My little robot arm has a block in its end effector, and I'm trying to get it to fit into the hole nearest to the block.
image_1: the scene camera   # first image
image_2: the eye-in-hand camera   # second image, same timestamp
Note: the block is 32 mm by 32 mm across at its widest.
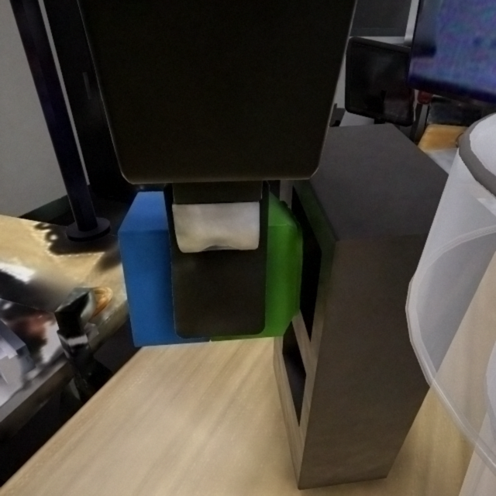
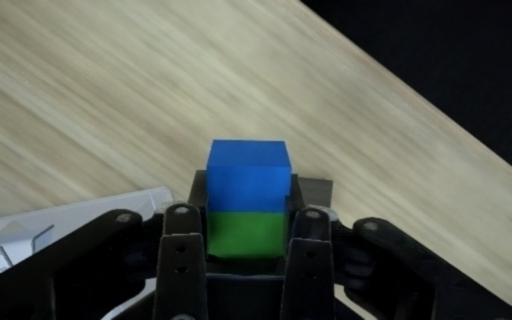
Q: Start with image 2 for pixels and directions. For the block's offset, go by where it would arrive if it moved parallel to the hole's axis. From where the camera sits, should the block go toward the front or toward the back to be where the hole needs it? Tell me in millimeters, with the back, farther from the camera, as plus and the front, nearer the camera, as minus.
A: +1.9 mm
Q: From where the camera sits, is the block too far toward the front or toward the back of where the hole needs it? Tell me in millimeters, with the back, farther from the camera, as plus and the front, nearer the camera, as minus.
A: -1.9 mm
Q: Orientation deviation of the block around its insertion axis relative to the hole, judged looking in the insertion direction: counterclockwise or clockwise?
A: counterclockwise
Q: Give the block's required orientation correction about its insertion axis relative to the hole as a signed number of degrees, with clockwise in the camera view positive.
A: 13.7°
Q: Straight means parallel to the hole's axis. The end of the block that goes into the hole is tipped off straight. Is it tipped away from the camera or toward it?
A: away
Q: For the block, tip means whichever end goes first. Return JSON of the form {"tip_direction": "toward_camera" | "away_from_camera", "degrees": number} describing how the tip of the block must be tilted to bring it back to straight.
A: {"tip_direction": "toward_camera", "degrees": 2.4}
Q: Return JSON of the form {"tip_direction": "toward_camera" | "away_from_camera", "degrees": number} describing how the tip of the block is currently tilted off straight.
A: {"tip_direction": "away_from_camera", "degrees": 2.4}
